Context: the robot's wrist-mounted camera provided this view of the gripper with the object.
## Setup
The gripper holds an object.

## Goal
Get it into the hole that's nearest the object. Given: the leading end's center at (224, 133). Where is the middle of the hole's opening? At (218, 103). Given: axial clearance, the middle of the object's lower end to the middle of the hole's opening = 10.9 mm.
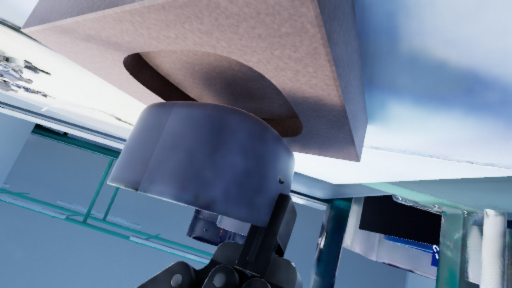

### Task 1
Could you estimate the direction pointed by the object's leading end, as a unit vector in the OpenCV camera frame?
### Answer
[0.26, -0.92, 0.30]
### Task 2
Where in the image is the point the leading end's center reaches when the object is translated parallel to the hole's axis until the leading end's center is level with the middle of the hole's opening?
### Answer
(230, 116)
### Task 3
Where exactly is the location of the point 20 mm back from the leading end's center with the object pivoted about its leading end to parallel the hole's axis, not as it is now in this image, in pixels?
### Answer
(213, 166)
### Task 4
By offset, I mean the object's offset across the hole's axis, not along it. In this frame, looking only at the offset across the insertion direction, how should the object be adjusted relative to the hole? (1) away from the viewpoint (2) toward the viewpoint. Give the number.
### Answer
2
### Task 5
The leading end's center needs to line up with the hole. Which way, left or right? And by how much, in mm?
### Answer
9 mm left
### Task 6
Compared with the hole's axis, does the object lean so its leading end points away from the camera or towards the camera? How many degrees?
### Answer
4 degrees away
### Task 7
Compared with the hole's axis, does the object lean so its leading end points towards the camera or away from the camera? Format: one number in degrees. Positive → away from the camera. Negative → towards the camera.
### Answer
4
